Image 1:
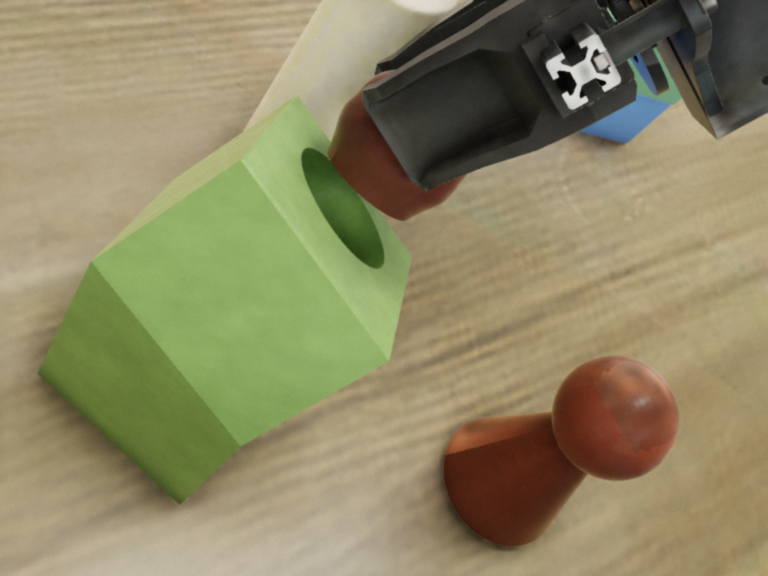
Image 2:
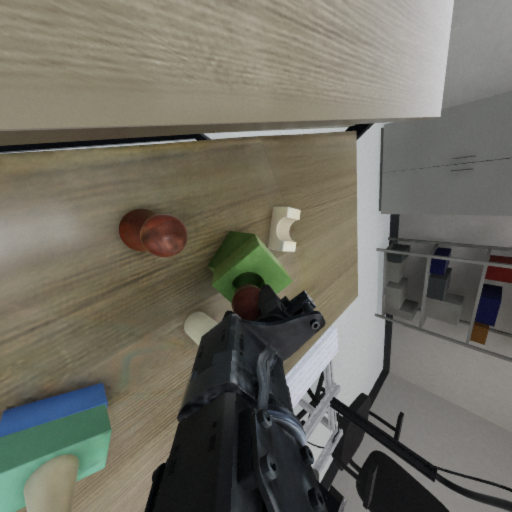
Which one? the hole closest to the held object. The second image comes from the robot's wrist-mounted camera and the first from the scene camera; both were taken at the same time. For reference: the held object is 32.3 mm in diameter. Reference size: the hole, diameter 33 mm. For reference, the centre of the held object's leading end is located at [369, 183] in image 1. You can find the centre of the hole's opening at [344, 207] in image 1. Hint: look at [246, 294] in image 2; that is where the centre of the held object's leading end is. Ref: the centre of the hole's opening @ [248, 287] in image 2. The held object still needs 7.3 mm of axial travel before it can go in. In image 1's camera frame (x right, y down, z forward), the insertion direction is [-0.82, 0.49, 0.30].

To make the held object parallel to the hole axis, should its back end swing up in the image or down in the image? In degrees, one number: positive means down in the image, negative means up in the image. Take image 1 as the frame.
15
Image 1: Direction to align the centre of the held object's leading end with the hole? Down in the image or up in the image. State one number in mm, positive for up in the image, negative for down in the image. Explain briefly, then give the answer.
Leading end at [369, 183], hole at [344, 207]
Gap along the axis ≈ 7.3 mm
Pushed straight in, it lands at [343, 199]
Its miss has a component of 7.2 px up in the image
Scale that way ≈ 4.25 px/mm
Offset = 7.2 / 4.25 = 1.7 mm
So: -1.7
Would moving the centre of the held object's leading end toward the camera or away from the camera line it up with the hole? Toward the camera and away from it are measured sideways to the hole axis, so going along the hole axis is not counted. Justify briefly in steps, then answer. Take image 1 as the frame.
Image 1: leading end at [369, 183], hole at [344, 207]
Image 2: leading end at [246, 294], hole at [248, 287]
Let g be the gap along the axis, d the offset away from image 1's camera, and s the offset downward in image 1
s ≈ -1.7 mm
In image 1 it looks 8.1 mm out along the axis: 0.96 g + 0.29 d = 8.1
In image 2 it looks -2.7 mm across the axis (right is positive): -0.93 d - 0.38 s = -2.7
Solving: g = 7.4 mm, d = 3.6 mm
So: Toward
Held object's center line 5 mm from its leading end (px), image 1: [382, 168]
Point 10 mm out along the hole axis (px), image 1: [378, 185]
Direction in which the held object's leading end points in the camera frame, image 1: [-0.65, 0.69, 0.33]
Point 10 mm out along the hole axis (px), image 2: [249, 292]
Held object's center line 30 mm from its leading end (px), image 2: [254, 318]
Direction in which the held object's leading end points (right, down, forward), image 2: [-0.25, -0.53, 0.81]
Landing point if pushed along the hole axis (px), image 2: [246, 290]
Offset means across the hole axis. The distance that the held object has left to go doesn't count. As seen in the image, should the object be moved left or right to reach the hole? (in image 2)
Right
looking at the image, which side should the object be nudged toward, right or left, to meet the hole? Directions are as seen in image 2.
right
